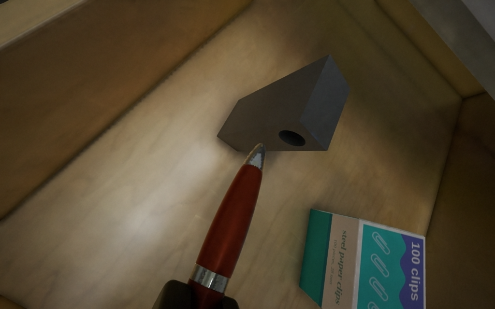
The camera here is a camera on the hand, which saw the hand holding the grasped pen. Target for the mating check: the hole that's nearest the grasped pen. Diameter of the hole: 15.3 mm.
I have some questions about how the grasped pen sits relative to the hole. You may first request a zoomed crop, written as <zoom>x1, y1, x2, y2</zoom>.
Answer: <zoom>170, 60, 370, 260</zoom>
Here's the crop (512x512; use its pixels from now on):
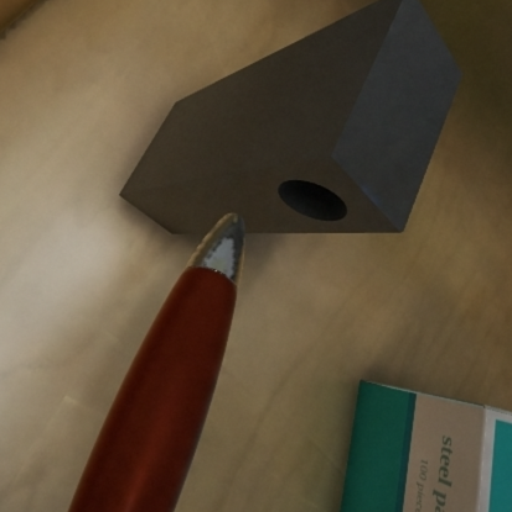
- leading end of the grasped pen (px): (234, 219)
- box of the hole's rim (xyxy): [277, 179, 347, 221]
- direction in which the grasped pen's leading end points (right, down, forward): [0.34, -0.76, 0.56]
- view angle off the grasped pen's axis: 51°
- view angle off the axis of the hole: 63°
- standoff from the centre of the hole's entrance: 14 mm
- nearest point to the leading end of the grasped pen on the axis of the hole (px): (285, 259)
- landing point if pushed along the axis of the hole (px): (265, 158)
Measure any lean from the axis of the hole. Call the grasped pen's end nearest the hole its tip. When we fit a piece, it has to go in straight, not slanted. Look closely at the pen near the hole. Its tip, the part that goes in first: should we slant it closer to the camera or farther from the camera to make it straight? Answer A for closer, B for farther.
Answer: A
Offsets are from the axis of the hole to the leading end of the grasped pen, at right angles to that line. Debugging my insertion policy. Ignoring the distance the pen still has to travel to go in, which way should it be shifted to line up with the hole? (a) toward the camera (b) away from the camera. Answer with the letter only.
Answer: b
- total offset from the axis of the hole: 15 mm
